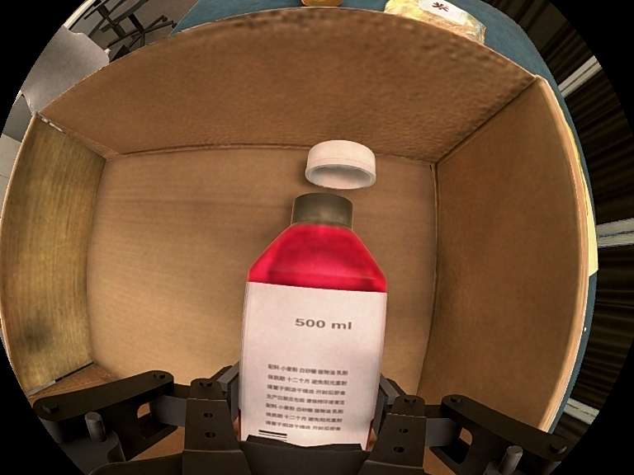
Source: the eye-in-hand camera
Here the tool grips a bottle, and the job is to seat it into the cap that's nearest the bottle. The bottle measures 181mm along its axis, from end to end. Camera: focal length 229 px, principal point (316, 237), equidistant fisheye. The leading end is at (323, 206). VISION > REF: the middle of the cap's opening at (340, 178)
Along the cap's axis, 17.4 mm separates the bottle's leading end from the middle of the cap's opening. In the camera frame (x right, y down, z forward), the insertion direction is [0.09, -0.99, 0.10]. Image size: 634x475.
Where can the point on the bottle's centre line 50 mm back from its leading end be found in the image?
(316, 293)
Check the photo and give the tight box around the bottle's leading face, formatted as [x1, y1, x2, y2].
[293, 192, 353, 217]
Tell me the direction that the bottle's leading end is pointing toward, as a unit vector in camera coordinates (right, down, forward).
[0.08, -0.96, 0.27]
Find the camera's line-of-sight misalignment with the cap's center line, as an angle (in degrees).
69°
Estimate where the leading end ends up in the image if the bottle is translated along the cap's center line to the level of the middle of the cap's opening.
(325, 178)
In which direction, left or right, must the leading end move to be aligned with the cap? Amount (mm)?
right, 8.8 mm
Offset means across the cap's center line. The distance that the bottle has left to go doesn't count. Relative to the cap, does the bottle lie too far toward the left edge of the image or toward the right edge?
It lies too far toward the left edge.
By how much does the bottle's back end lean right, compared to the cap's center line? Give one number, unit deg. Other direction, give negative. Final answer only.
+1
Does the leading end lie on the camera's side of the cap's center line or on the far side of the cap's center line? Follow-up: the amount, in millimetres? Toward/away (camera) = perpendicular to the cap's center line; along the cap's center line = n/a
far side, 1.4 mm
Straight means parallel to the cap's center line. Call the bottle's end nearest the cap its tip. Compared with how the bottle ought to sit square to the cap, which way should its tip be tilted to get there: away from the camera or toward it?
Toward it
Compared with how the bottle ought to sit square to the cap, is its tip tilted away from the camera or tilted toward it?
Away from the camera
